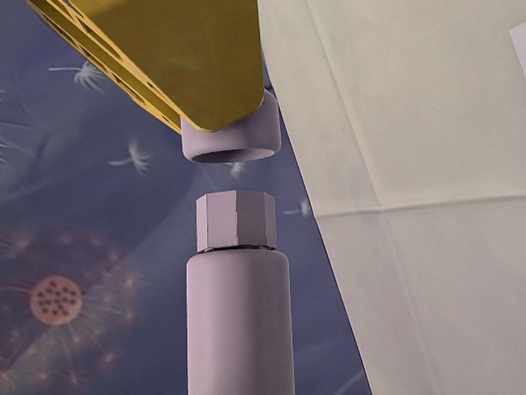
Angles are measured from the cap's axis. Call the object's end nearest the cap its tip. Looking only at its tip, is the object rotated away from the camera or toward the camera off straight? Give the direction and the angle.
Away from the camera, 7°
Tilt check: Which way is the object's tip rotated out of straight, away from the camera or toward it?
The tip is rotated 7° away from the camera.
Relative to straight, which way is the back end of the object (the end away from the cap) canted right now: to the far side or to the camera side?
Camera side
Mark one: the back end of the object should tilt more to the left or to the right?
right
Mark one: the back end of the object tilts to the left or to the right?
left
